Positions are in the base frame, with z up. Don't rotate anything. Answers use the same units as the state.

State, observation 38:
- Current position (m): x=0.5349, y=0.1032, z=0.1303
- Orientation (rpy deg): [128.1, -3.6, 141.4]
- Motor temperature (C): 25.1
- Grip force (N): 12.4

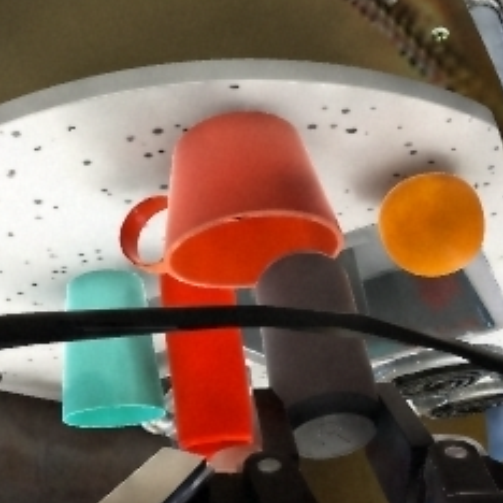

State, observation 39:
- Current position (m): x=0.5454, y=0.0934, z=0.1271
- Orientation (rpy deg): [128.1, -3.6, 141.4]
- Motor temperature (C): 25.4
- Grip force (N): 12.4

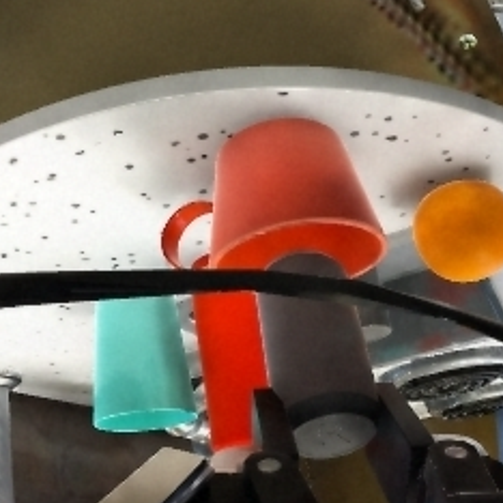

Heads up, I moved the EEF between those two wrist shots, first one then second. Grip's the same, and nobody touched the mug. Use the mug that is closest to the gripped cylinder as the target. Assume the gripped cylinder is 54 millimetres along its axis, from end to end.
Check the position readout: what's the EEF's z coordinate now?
0.1271 m

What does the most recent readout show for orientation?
[128.1, -3.6, 141.4]
